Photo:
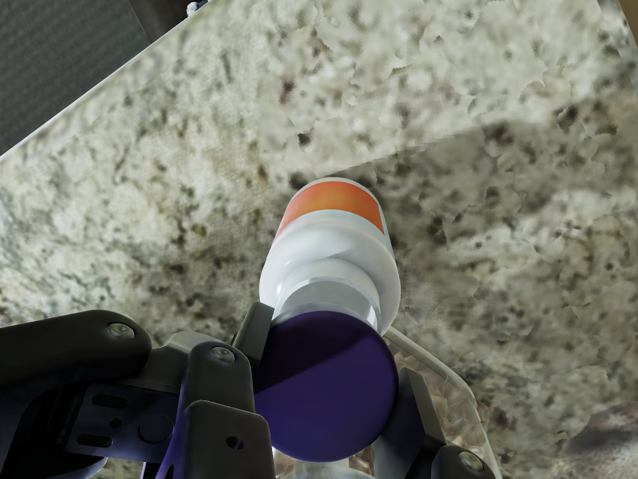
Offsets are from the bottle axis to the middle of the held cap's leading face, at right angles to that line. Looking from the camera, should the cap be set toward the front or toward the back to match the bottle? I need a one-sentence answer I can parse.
It should be set toward the front.
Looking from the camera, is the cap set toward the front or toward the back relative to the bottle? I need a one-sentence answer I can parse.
It is set toward the back.
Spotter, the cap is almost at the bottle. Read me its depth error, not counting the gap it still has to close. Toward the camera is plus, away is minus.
-5.0 mm
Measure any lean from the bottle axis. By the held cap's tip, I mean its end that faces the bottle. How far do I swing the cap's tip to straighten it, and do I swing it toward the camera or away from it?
16°, toward the camera
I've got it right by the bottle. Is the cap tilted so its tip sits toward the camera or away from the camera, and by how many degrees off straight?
Tip away from the camera, 16°
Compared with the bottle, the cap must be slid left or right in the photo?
Right
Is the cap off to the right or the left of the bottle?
It's off to the left.
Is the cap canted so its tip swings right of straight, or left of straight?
Left
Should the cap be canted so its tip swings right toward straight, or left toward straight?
Right
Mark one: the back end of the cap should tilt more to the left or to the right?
left
